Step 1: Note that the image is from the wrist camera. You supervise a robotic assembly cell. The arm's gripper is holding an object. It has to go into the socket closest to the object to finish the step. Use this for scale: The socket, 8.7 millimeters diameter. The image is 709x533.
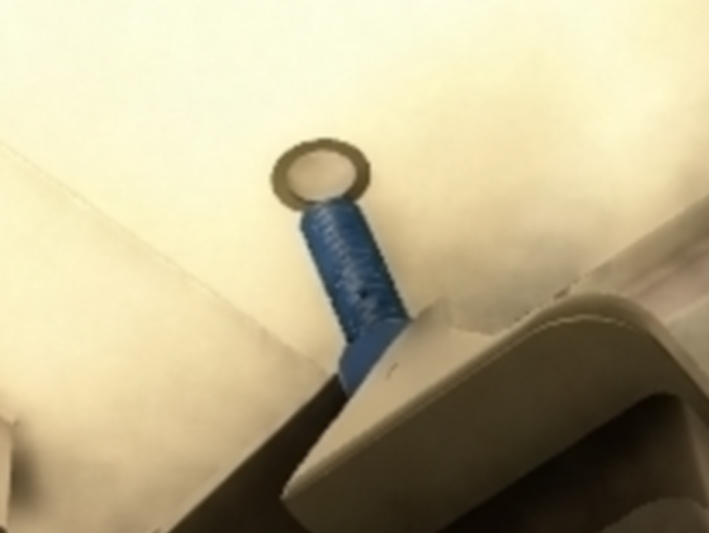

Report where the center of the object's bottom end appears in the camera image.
[329, 216]
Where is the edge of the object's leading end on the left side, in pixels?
[298, 227]
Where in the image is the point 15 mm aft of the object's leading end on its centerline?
[371, 313]
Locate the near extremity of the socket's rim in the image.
[317, 150]
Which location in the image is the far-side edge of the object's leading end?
[330, 235]
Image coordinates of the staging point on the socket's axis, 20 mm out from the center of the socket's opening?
[337, 291]
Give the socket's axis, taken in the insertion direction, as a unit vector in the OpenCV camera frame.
[-0.09, -0.62, 0.77]
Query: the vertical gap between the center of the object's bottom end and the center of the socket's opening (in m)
0.0028
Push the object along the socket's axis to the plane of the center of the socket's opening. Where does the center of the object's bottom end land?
[327, 201]
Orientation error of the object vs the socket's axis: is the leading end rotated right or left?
left
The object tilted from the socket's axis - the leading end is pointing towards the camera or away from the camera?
towards
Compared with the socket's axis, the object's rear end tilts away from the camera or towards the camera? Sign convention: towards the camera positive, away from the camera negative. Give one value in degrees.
-13
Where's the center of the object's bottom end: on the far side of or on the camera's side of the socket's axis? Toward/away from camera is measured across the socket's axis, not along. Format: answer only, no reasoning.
far side
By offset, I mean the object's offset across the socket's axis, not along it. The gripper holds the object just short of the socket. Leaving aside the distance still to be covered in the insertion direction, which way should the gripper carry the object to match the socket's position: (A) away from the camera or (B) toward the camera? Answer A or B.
B
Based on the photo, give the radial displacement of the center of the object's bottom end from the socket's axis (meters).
0.0041
